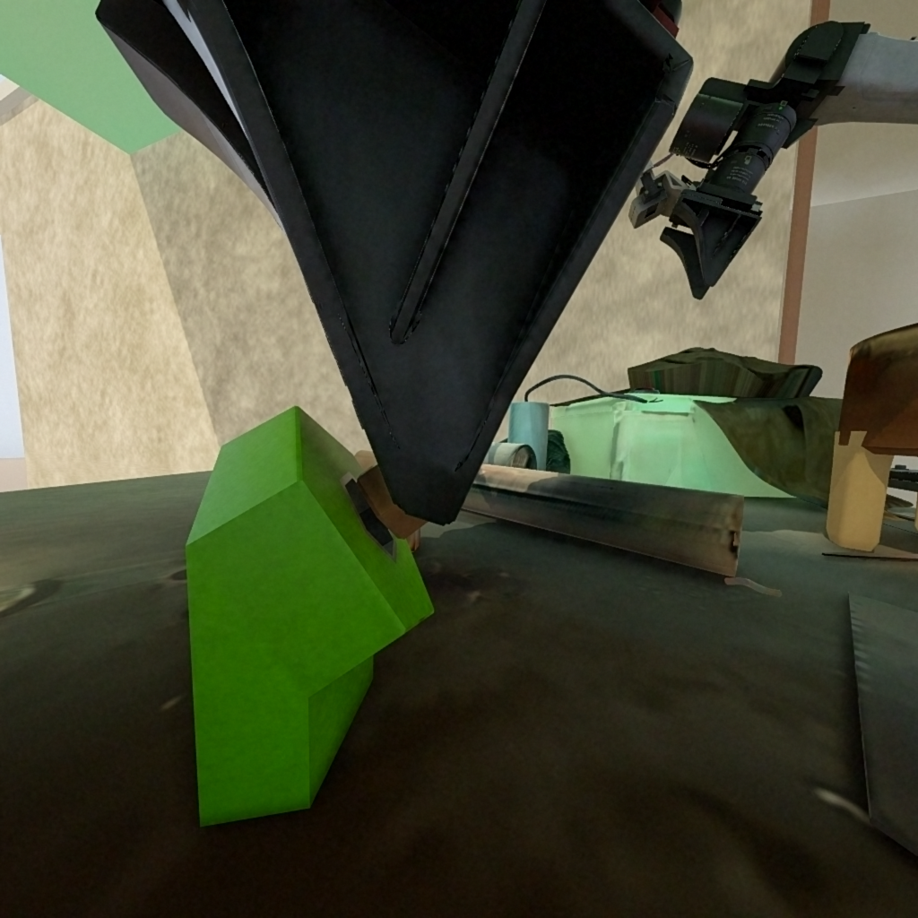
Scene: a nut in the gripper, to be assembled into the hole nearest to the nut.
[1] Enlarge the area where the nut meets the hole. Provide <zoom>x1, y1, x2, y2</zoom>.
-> <zoom>250, 440, 400, 590</zoom>
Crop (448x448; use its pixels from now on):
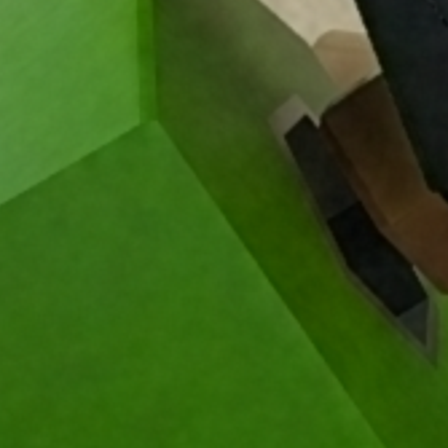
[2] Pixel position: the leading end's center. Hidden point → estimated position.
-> (382, 201)
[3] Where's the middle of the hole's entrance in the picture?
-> (362, 224)
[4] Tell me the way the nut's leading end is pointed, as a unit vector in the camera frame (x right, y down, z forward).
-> [-0.80, 0.58, -0.14]
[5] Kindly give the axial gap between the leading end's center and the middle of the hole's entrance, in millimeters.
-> 2 mm
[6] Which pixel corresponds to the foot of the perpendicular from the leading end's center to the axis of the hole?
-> (390, 207)
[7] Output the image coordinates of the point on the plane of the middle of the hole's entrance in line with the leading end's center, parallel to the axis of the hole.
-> (353, 219)
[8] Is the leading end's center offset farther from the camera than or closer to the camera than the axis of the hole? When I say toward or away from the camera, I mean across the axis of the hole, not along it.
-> closer
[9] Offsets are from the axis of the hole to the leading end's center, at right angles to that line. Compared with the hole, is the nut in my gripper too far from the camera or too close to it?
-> It's too close to the camera.
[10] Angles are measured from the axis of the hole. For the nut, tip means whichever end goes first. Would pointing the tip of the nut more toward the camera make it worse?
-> Yes
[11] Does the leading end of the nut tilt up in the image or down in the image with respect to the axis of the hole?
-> down
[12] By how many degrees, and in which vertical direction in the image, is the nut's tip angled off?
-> 4° down
